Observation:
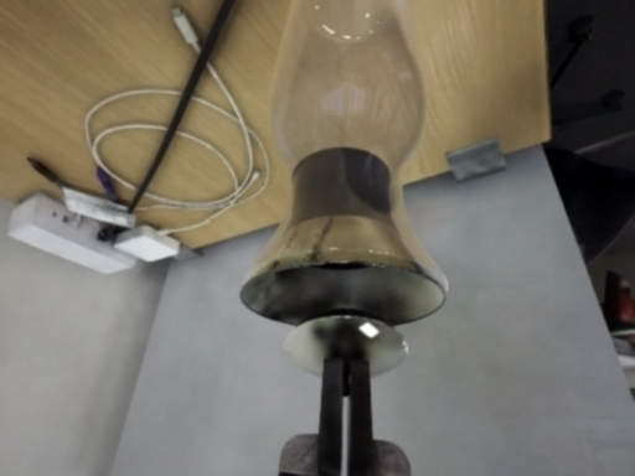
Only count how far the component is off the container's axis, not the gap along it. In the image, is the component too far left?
No
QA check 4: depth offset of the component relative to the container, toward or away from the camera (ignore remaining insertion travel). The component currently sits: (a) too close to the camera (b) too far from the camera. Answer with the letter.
b
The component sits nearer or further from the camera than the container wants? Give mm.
Further, 13.4 mm.
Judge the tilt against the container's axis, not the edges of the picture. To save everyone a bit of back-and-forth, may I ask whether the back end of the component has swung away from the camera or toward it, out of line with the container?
Toward
